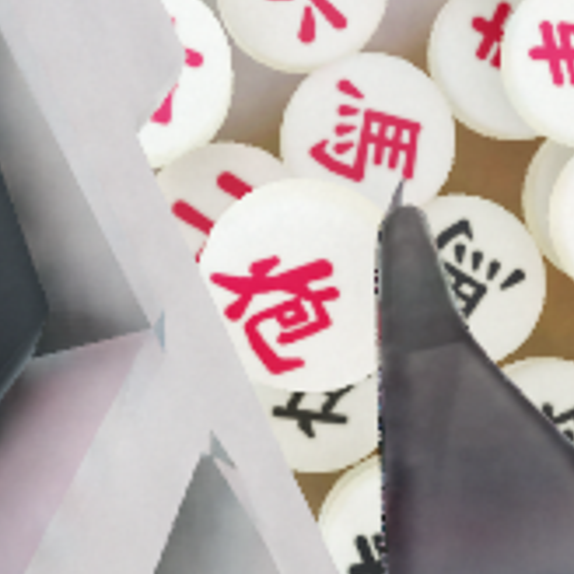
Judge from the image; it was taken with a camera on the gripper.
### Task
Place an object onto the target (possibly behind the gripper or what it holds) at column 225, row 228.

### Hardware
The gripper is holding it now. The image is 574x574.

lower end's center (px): (307, 271)
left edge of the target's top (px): (139, 228)
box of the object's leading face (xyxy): [206, 175, 411, 361]
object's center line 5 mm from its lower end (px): (303, 287)
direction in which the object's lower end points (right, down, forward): [0.17, -0.35, 0.92]
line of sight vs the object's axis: 25°
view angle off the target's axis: 2°

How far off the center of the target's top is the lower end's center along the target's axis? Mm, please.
Can't tell exactly when looking along the axis: about 28 to 49 mm. A look from the side would help.
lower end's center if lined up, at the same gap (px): (227, 220)

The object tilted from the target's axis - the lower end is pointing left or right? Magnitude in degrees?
right, 9°

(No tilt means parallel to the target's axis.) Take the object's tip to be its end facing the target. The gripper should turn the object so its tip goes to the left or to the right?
So the tip goes to the left.

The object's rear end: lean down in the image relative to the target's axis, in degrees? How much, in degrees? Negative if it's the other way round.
25

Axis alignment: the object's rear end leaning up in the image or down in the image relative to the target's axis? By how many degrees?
down, 25°

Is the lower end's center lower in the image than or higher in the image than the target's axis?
lower

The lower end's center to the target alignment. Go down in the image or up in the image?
up
